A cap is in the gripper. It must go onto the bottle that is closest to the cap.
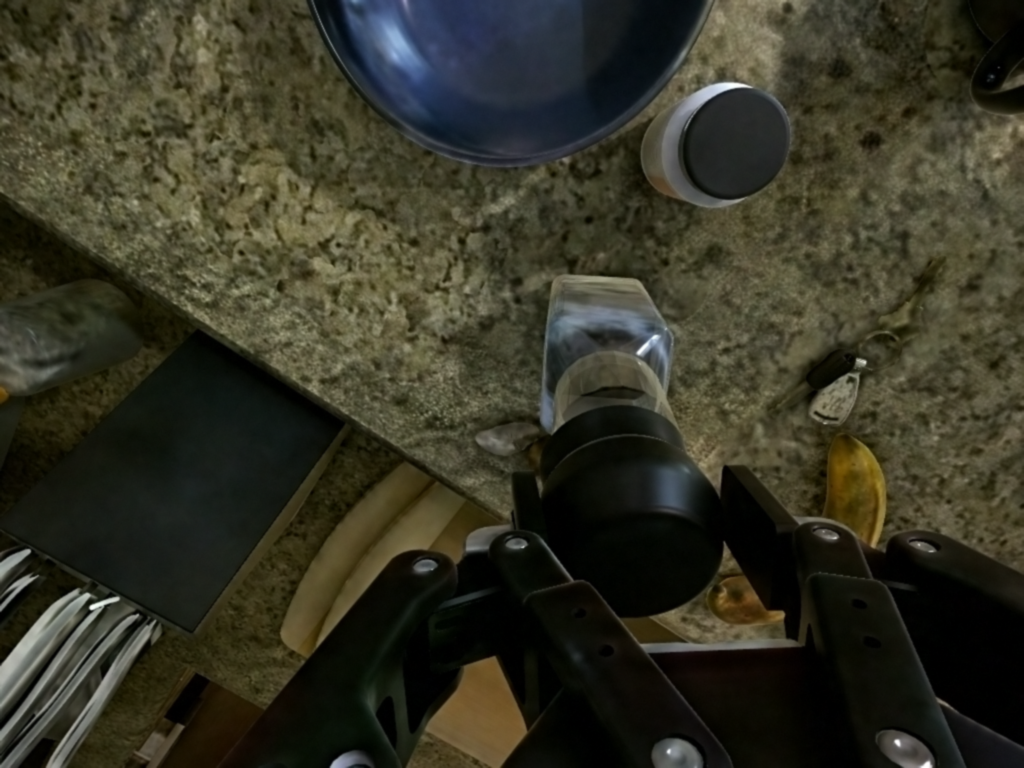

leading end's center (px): [612, 464]
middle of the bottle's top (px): [615, 447]
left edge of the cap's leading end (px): [540, 477]
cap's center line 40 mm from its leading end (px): [638, 563]
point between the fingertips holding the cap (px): [624, 493]
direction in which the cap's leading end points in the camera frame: [-0.02, -0.54, 0.84]
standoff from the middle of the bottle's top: 11.5 mm
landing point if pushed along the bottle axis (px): [609, 448]
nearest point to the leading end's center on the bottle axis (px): [618, 463]
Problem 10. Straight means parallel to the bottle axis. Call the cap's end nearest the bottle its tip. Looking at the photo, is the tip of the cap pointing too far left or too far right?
It's pointing too far left.
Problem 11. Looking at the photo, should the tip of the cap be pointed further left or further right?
It should be pointed further right.
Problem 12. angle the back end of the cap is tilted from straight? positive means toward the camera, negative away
-13°
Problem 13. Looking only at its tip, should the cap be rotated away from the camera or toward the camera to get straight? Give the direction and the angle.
Away from the camera, 13°
